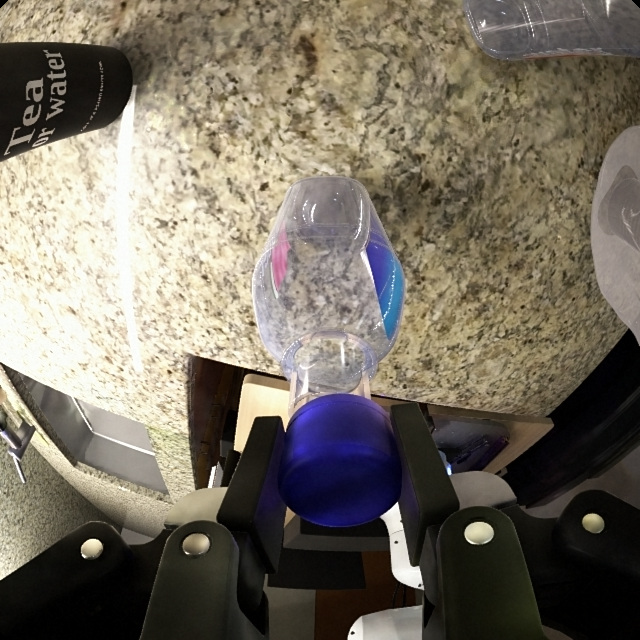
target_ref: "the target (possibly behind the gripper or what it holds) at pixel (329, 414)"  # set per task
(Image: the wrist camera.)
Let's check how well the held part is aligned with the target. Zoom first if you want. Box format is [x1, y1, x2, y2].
[230, 340, 450, 560]
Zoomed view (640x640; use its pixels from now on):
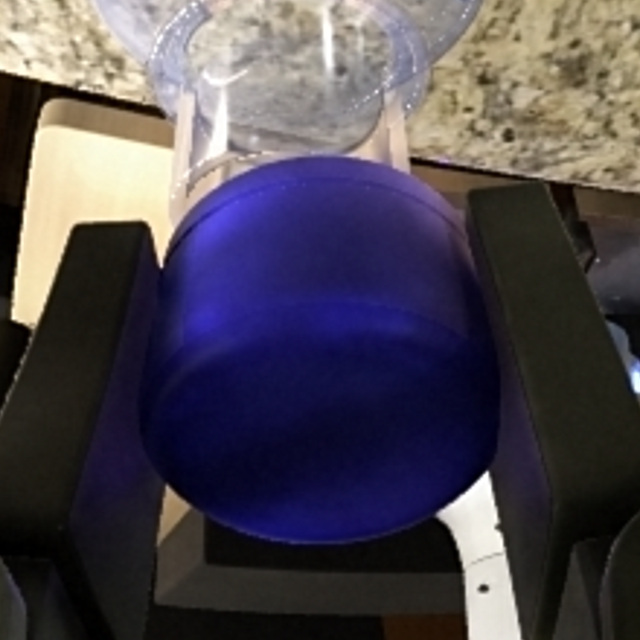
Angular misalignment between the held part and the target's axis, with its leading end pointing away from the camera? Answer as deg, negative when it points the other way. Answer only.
22
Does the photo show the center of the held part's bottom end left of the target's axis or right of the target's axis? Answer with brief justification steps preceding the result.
Leading end at (320, 288), target at (290, 216)
Gap along the axis ≈ 8.5 mm
Pushed straight on, it lands at (318, 217)
Its miss has a component of 27.9 px right
Scale that way ≈ 9.77 px/mm
Offset = 27.9 / 9.77 = 2.9 mm
Answer: right
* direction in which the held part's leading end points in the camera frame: [0.03, -0.28, 0.96]
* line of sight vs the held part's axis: 39 degrees
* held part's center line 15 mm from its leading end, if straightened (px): (322, 431)
